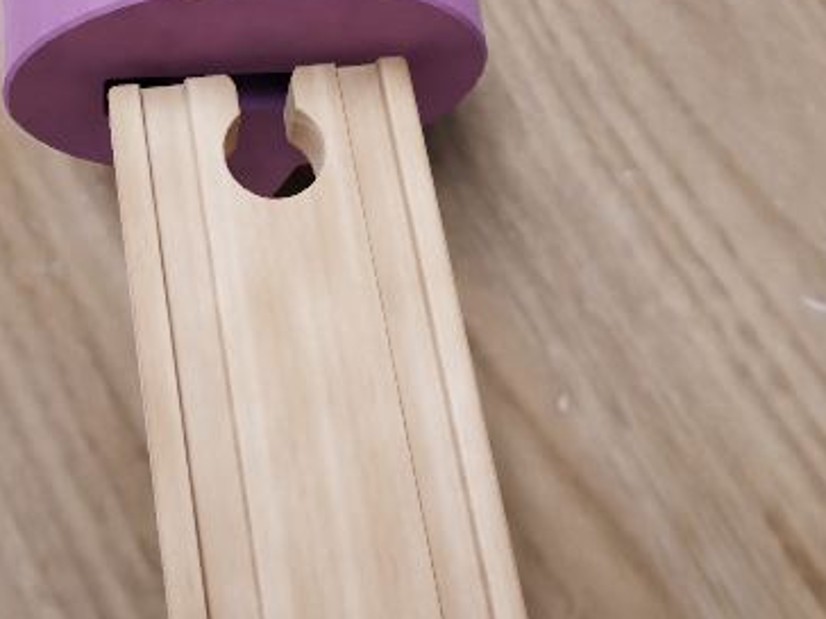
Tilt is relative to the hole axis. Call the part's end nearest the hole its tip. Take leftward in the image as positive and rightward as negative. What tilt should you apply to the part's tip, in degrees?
-3.5°
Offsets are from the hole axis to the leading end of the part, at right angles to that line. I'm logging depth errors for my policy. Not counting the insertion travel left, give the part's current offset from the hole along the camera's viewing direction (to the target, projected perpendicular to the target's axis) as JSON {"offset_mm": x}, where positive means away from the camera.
{"offset_mm": -5.2}
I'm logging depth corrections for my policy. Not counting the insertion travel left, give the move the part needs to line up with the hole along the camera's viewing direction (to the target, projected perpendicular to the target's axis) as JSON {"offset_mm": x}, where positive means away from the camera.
{"offset_mm": 5.2}
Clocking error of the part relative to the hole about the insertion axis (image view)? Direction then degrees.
CCW 2.0 deg
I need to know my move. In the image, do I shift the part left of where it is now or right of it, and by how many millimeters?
Left of it, 0.8 mm
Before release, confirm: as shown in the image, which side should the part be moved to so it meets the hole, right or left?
Left
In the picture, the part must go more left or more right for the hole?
More left
